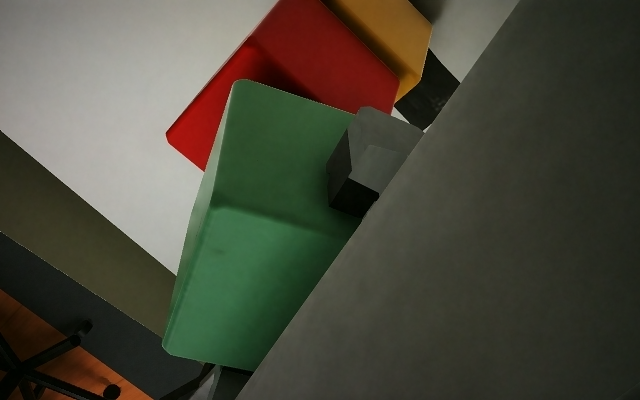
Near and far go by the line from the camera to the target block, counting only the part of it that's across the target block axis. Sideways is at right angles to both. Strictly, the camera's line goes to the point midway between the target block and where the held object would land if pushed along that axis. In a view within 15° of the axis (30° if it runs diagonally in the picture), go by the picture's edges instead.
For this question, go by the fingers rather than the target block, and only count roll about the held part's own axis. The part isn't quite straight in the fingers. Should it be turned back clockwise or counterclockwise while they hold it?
It should be turned back clockwise, 6 degrees.
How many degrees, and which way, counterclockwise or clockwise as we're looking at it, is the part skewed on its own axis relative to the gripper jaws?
6 degrees counterclockwise
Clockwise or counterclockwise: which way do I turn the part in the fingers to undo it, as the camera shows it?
clockwise
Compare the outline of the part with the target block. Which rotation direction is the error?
Counterclockwise
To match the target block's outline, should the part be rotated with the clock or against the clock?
with
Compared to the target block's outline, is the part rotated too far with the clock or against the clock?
against
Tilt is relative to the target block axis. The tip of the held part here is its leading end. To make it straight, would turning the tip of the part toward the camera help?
Yes
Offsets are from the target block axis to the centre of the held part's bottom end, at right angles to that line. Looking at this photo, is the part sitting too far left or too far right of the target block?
It's sitting too far right.
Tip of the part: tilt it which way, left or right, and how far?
14° to the right
